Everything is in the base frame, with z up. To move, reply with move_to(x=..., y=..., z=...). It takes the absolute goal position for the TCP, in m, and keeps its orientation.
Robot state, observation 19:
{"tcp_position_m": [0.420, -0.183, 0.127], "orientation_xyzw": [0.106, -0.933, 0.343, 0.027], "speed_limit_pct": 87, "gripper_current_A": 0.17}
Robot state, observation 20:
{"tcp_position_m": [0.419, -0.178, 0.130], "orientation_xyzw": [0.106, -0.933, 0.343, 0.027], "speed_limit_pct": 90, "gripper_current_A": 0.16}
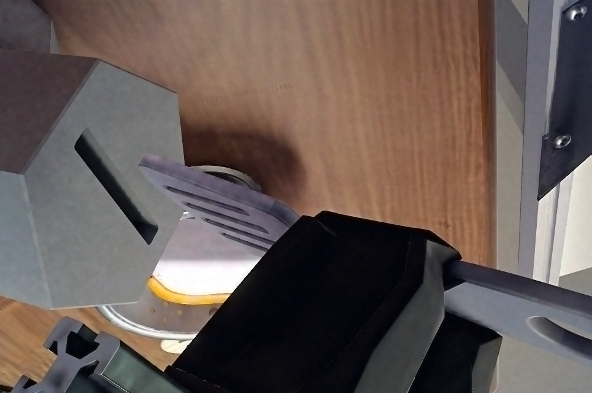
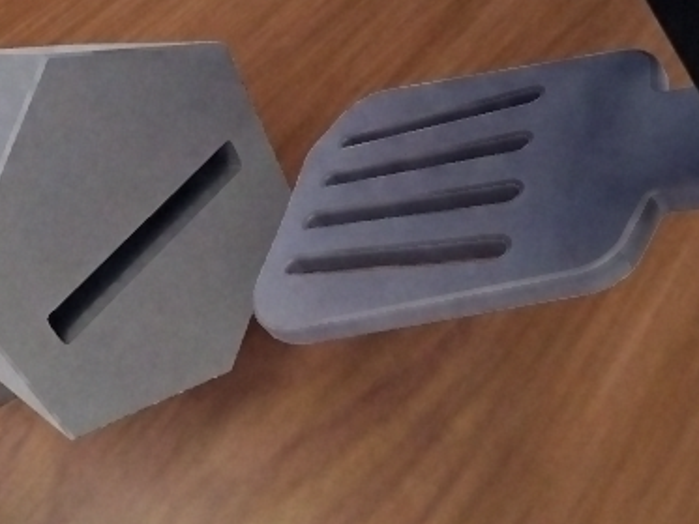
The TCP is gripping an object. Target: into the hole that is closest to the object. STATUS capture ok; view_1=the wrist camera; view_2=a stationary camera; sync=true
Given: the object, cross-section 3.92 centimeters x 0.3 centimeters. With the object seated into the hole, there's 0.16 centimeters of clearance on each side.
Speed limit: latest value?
90%
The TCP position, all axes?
[0.419, -0.178, 0.130]
